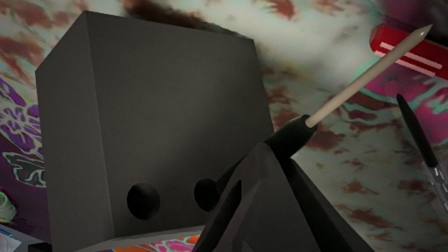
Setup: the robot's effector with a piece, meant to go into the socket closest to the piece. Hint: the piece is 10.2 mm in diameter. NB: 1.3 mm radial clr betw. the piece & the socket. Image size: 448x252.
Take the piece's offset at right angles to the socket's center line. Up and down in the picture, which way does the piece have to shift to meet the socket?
Up

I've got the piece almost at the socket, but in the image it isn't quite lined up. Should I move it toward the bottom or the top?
top

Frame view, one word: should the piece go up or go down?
up

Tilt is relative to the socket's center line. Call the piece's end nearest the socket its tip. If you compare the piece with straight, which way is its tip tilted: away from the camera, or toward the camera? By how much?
Away from the camera, 3.0 degrees

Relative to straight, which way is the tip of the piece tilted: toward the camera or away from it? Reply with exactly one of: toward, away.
away

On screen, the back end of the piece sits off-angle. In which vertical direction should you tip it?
Down

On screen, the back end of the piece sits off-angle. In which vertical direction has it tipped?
Up

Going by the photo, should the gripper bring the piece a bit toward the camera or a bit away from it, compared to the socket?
A bit away from the camera, 1.7 mm.

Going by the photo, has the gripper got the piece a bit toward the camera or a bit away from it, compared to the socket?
A bit toward the camera, 1.7 mm.

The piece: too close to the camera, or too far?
Too close
